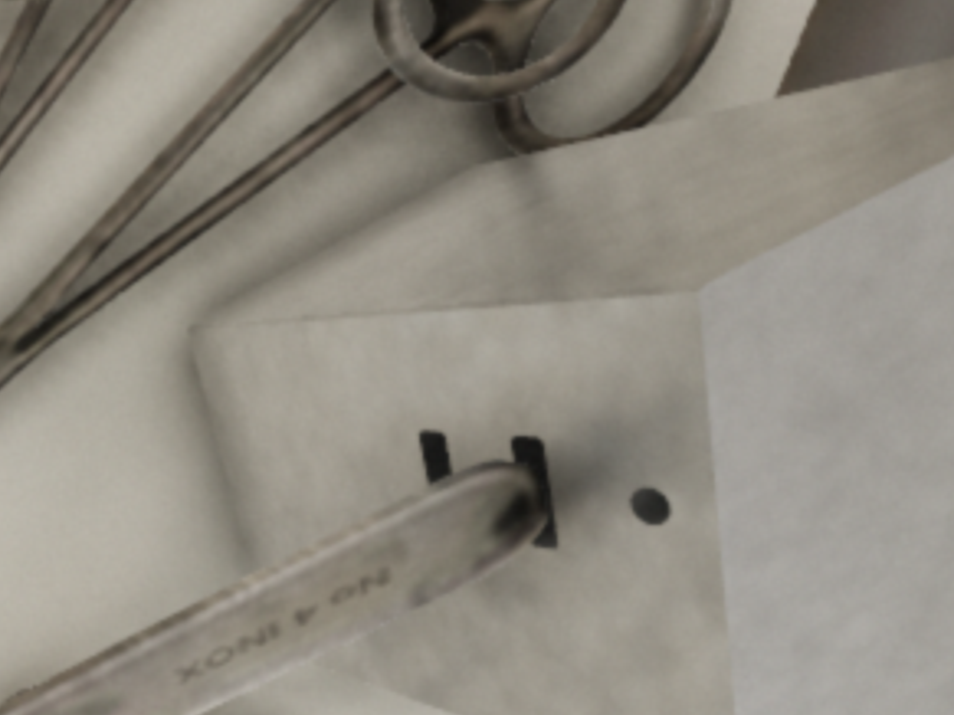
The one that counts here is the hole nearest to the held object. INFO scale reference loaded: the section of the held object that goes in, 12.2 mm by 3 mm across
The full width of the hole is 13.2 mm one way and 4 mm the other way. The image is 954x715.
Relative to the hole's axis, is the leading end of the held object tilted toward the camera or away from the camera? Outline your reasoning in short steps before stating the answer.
Leading end at x=537, y=491
30 mm back along its center line: x=243, y=636
If it were straight, that would be at x=251, y=631
The difference has a component of 9.4 px away from the camera
At about 4.26 px/mm, that's 9.4 / 4.26 = 2.2 mm
Its tail end leans asin(2.2 / 30) = 4° that way, so its leading end points toward the camera
So: toward
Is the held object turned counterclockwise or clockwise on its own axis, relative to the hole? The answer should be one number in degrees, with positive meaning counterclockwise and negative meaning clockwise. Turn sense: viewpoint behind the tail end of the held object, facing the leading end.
-1
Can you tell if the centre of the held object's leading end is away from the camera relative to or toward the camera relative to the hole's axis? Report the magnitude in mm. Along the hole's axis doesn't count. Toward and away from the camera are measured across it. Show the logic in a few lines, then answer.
Leading end at x=537, y=491, hole at x=534, y=493
Gap along the axis ≈ 1.2 mm
Pushed straight in, it lands at x=549, y=485
Its miss has a component of 16.6 px toward the camera
Scale that way ≈ 7.37 px/mm
Offset = 16.6 / 7.37 = 2.3 mm
So: toward, 2.3 mm
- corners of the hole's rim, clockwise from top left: x=509, y=435, x=542, y=437, x=559, y=550, x=527, y=545
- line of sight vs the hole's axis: 57°
